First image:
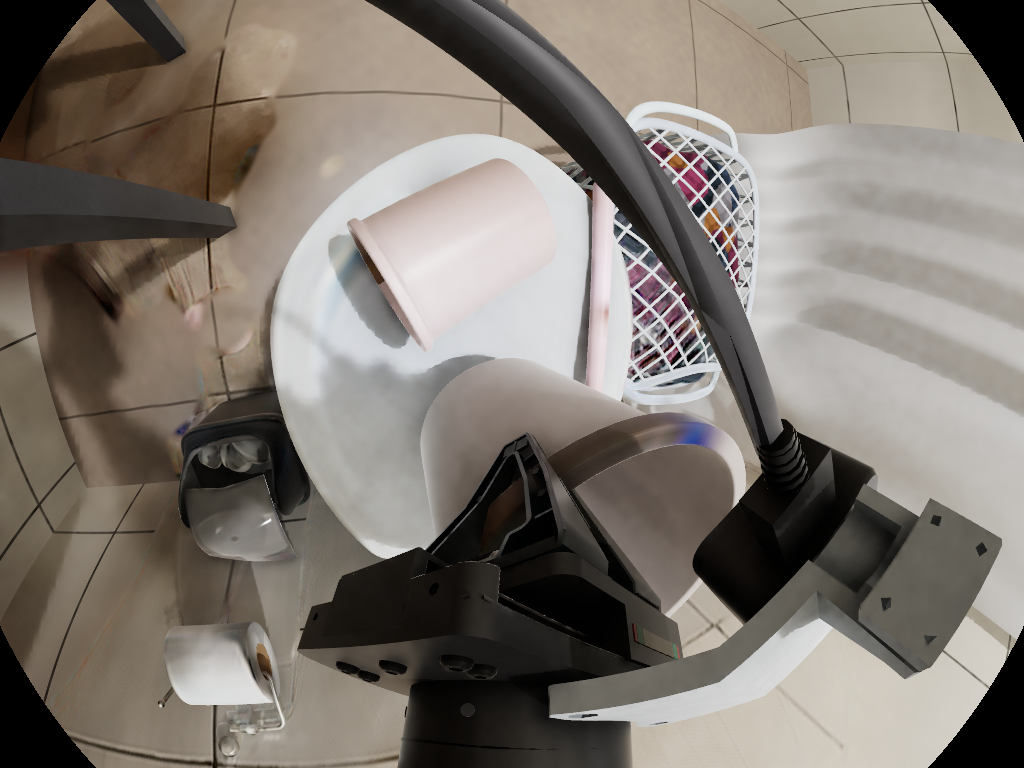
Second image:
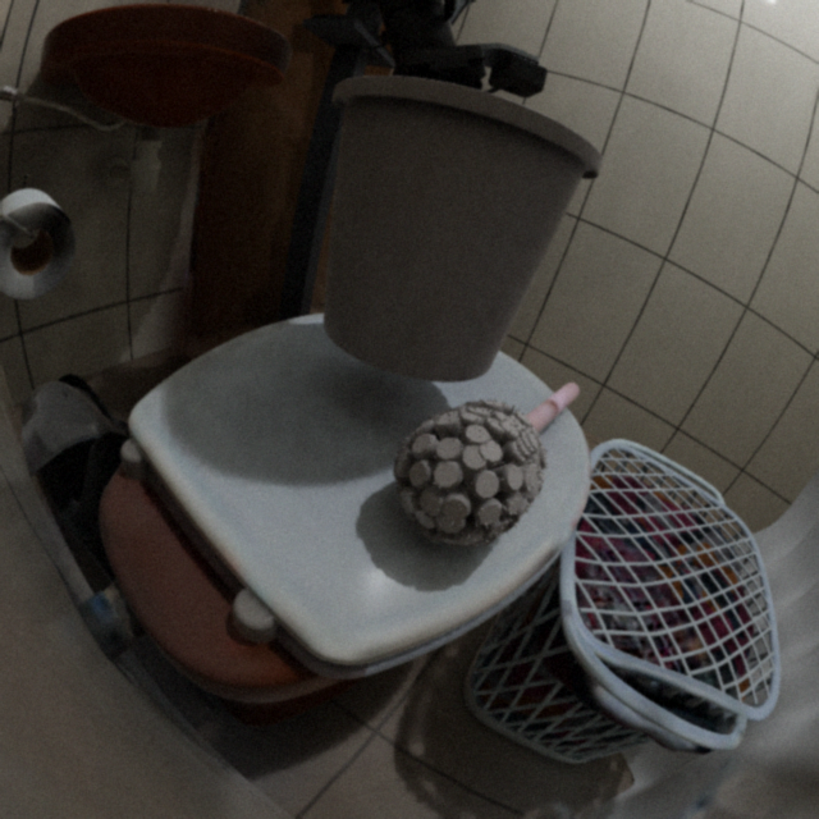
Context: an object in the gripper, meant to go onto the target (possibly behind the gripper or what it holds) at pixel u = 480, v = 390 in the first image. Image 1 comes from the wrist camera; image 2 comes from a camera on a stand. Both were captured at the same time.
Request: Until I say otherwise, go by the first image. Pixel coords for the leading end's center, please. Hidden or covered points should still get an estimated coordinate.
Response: (501, 436)
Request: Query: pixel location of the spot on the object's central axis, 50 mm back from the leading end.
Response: (525, 467)
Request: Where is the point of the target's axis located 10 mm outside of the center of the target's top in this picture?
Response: (483, 394)
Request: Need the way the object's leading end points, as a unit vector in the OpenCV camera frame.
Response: [-0.37, -0.35, 0.86]
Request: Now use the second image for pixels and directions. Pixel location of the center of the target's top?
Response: (404, 387)
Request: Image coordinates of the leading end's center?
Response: (409, 336)
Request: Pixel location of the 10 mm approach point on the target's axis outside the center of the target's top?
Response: (407, 378)
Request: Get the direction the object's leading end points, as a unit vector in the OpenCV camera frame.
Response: [-0.24, 0.81, 0.53]
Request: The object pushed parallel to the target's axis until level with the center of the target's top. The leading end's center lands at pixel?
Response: (392, 394)
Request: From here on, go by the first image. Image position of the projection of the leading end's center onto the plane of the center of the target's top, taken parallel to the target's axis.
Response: (480, 410)
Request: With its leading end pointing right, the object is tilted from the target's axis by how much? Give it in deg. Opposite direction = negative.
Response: +1
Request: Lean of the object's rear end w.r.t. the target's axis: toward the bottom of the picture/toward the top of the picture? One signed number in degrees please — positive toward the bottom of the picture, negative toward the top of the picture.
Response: +1
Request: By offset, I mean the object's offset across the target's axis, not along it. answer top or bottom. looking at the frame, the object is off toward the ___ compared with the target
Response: bottom
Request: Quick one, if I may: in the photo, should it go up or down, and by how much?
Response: Up, 20.1 mm
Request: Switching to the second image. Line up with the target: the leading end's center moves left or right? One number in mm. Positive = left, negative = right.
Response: -8.7
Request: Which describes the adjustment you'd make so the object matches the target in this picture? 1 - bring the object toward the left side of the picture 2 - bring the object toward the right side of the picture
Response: 2
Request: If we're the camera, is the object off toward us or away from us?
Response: toward us
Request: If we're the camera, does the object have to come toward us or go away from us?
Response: away from us
